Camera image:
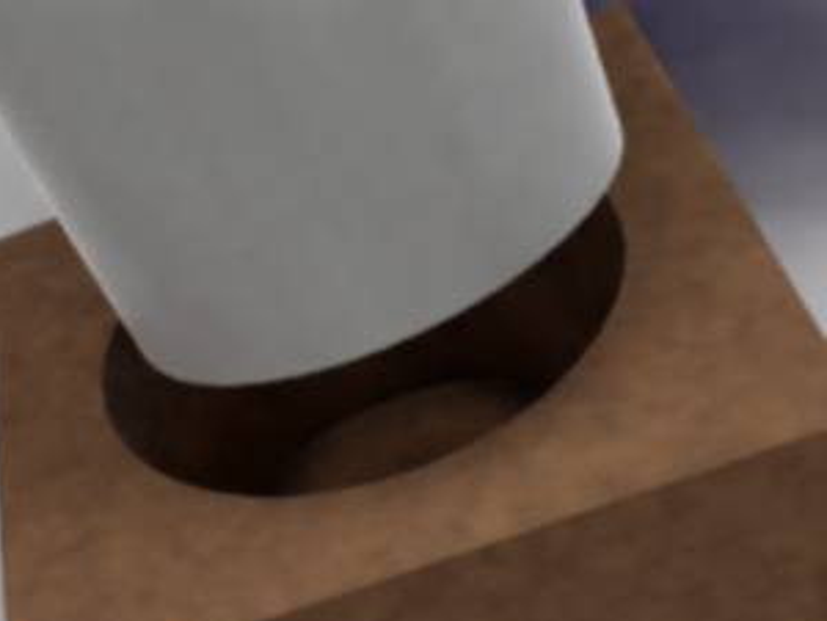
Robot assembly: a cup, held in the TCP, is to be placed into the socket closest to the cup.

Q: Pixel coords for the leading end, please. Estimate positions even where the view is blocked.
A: [371, 231]
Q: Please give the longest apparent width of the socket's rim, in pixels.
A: 548 px
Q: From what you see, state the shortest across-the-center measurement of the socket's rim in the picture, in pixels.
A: 318 px
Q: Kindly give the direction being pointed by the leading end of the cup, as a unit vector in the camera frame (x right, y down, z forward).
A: [0.44, 0.77, 0.45]
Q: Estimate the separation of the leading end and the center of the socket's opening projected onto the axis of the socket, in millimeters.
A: 11.9 mm
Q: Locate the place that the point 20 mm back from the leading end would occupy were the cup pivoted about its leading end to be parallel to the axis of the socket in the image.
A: [311, 64]
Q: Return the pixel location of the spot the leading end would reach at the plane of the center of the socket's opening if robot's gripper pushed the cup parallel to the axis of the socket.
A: [403, 321]
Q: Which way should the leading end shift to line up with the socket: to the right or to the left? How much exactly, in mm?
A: left, 4.3 mm
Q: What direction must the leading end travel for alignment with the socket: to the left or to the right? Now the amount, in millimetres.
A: left, 4.3 mm
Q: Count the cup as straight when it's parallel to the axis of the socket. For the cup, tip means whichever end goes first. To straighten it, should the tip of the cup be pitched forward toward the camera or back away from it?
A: The tip should be pitched back away from the camera.
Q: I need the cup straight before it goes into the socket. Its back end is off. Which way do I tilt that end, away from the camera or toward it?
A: Toward the camera.
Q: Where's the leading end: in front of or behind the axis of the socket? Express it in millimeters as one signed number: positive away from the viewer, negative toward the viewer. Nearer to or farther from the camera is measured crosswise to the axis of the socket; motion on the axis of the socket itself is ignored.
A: -6.0
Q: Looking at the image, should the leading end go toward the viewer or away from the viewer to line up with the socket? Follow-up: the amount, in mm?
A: away, 6.0 mm
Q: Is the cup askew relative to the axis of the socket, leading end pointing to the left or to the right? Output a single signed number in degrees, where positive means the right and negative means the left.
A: 4
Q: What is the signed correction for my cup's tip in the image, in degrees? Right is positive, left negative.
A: -4°
